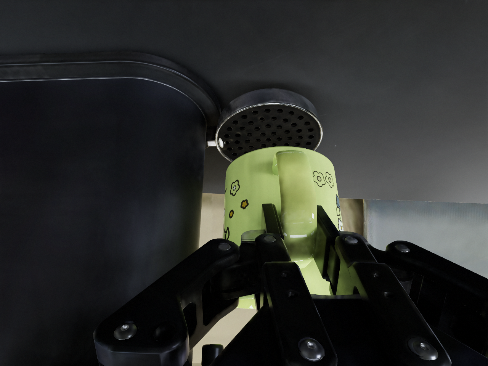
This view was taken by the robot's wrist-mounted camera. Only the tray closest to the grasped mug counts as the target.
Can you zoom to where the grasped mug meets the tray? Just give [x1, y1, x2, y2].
[170, 10, 430, 270]
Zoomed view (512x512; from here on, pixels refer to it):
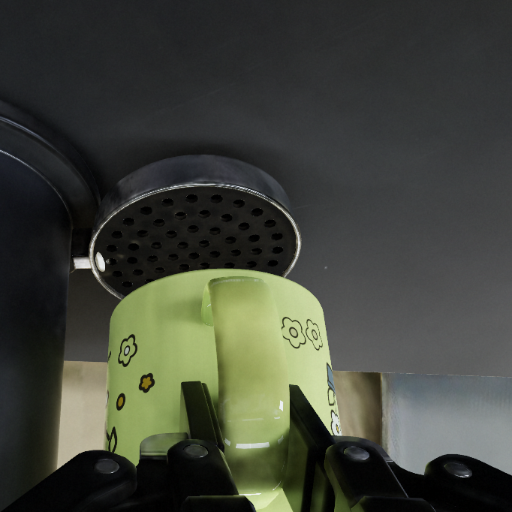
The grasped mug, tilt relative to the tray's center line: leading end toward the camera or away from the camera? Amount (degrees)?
Toward, 2°
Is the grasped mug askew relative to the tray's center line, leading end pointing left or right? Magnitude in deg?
Right, 1°
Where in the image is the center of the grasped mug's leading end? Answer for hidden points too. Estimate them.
[214, 324]
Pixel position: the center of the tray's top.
[185, 259]
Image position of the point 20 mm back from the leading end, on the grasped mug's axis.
[216, 370]
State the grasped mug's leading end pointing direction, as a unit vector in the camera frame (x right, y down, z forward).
[0.01, -0.90, 0.45]
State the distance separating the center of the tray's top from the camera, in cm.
26.1 cm
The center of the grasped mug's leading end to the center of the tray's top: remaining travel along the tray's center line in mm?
33.3 mm
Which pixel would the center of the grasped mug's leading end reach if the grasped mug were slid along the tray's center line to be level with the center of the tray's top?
[209, 256]
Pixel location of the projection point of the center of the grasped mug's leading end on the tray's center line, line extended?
[188, 326]
